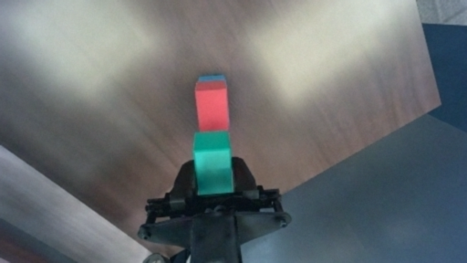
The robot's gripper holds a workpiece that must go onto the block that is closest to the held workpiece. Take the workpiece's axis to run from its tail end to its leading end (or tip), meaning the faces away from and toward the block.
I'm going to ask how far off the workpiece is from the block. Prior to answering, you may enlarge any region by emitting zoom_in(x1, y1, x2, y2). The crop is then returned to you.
zoom_in(160, 30, 360, 230)
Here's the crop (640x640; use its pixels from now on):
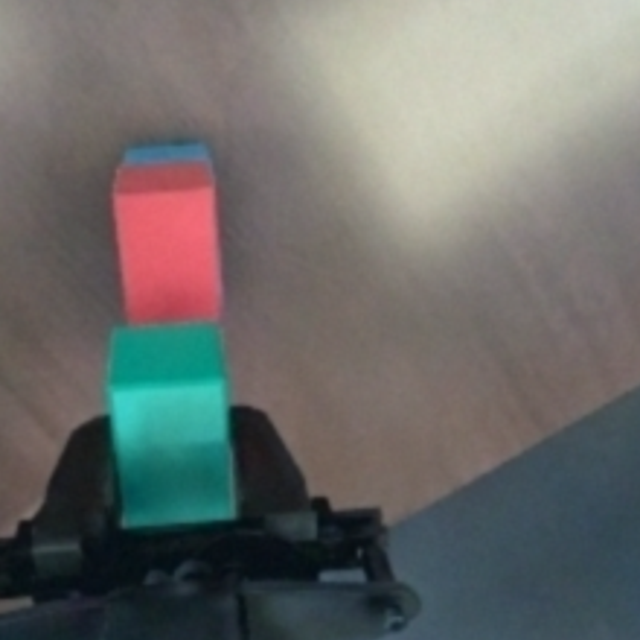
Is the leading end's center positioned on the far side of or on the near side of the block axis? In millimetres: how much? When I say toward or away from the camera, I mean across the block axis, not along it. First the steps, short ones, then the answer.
Leading end at (172, 408), block at (171, 287)
Gap along the axis ≈ 17.8 mm
Pushed straight on, it lands at (172, 376)
Its miss has a component of 88.9 px to the far side
Scale that way ≈ 2.89 px/mm
Offset = 88.9 / 2.89 = 30.8 mm
So: Far side, 30.8 mm
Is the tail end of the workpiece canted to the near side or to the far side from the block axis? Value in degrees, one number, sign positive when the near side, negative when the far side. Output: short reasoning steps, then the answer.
If it were straight, the workpiece would be seen about 33° from end-on
It's seen about 39° from end-on
Its tail end leans 39 - 33 = 6° to the far side, so its leading end points to the near side
So: -6
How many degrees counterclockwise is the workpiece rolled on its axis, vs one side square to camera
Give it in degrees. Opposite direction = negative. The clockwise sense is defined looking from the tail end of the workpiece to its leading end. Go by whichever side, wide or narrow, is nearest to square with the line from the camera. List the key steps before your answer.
Across its leading end, its midline runs from (123, 411) to (222, 404)
Square to the camera, that would run from (122, 409) to (222, 406)
So it's rolled about 3° counterclockwise
So: 3
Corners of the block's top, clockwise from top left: (111, 193), (215, 186), (224, 370), (132, 377)
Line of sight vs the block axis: 24 degrees
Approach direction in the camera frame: [-0.09, -0.45, 0.89]
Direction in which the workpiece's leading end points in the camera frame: [-0.09, -0.53, 0.84]
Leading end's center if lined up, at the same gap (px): (172, 314)
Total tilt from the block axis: 5 degrees
